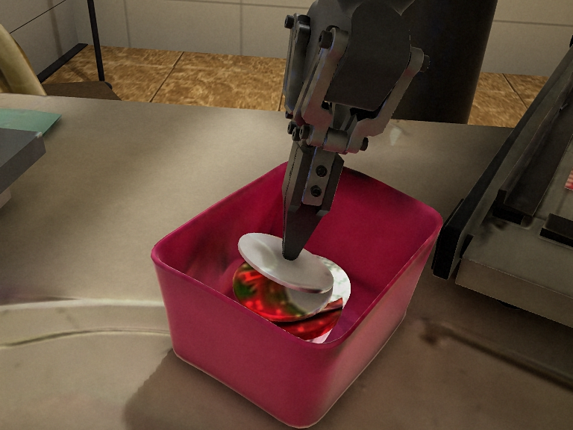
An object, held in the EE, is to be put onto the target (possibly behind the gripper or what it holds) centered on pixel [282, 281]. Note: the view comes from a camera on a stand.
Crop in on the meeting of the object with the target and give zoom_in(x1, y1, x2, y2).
zoom_in(190, 180, 370, 360)
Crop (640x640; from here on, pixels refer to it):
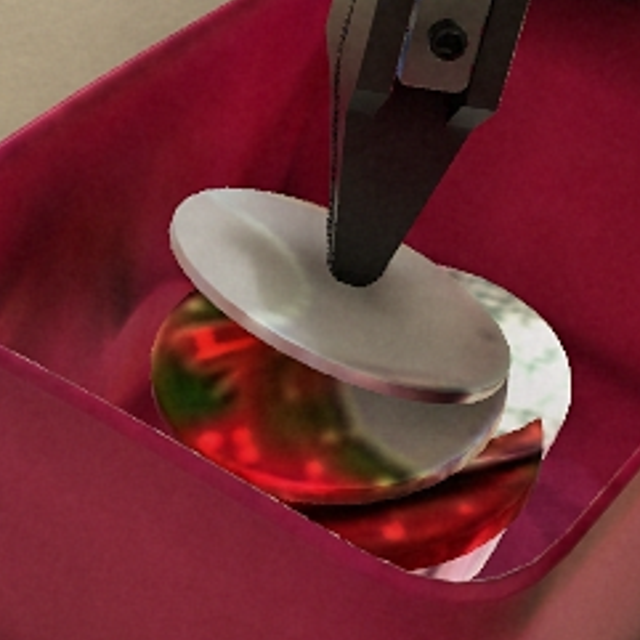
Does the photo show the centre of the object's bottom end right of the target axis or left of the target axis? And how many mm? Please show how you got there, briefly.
Leading end at (339, 297), target at (329, 360)
Gap along the axis ≈ 12.2 mm
Pushed straight on, it lands at (335, 361)
Its miss has a component of 5.5 px right
Scale that way ≈ 6.78 px/mm
Offset = 5.5 / 6.78 = 0.8 mm
So: Right, 0.8 mm
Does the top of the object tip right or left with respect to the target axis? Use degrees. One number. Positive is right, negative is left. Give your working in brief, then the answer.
Leading end at (339, 297)
10 mm back along its center line: (367, 238)
If it were straight, that would be at (342, 242)
The difference has a component of 25.2 px right
At about 7.05 px/mm, that's 25.2 / 7.05 = 3.6 mm
Its top leans asin(3.6 / 10) = 21° that way, so its leading end points left
So: +21
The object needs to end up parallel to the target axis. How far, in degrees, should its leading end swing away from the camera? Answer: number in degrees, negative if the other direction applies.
+15
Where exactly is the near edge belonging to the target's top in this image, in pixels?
(322, 489)
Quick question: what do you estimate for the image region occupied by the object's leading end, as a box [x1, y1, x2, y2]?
[169, 200, 505, 406]
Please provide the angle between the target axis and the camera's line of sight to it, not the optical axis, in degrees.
49°
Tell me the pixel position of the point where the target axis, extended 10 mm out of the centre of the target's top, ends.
(332, 307)
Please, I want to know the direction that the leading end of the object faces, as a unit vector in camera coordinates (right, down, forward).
[-0.41, 0.86, 0.31]
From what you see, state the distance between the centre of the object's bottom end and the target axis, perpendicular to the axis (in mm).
0.9 mm
